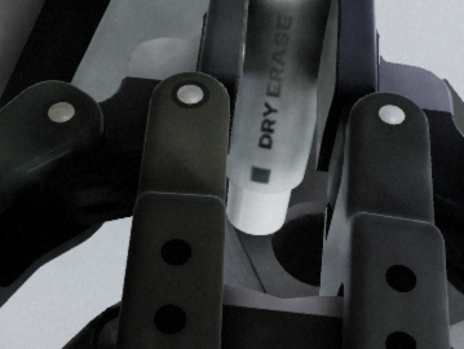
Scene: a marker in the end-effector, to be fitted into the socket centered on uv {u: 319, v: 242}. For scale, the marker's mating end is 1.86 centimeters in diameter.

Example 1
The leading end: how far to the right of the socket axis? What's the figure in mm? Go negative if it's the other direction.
-15.3
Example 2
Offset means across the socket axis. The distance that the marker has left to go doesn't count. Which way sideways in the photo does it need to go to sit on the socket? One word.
right
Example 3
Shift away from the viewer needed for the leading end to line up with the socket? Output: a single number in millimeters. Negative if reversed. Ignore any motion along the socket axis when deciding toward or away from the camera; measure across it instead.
-0.3
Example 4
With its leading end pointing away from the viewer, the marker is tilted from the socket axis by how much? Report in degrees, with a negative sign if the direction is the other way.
-17
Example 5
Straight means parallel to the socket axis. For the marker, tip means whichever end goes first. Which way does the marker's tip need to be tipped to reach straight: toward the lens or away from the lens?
Away from the lens, by 17°.
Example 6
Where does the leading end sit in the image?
(255, 217)
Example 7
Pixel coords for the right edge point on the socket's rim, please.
(367, 256)
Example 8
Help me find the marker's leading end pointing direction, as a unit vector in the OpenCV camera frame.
[-0.09, 0.85, 0.51]
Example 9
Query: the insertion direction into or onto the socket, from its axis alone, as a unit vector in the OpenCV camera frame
[-0.06, 0.66, 0.75]
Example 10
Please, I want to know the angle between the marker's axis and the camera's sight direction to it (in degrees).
50
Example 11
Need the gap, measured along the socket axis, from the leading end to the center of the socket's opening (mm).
2.2
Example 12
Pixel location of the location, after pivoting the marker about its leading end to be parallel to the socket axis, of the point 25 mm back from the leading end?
(268, 151)
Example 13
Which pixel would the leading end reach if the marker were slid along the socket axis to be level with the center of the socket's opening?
(254, 222)
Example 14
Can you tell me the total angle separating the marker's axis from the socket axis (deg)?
18
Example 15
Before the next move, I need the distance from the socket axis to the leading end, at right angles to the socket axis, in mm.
15.3
